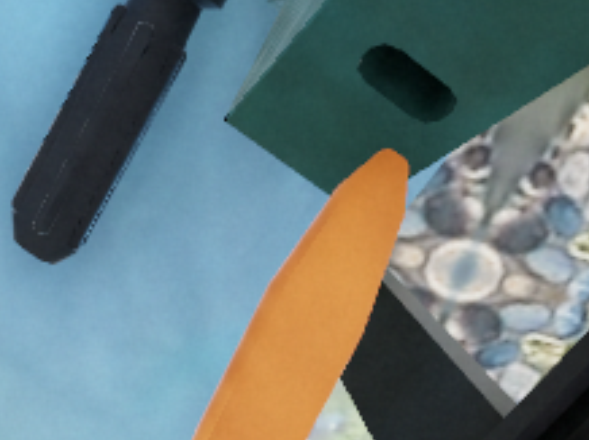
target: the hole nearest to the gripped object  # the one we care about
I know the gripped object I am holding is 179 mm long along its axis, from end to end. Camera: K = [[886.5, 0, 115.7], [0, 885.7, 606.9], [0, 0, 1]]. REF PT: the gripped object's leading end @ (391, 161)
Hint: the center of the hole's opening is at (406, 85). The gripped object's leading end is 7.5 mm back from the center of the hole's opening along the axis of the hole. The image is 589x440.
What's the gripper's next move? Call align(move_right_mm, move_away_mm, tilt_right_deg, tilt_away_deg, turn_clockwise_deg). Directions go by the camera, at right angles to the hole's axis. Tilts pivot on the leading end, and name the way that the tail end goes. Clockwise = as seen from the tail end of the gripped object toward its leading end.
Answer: align(-3.5, -7.0, 0, 2, 0)
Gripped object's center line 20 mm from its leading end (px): (336, 269)
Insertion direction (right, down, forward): [0.46, -0.89, 0.01]
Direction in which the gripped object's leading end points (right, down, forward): [0.46, -0.89, 0.04]
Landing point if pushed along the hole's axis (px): (412, 121)
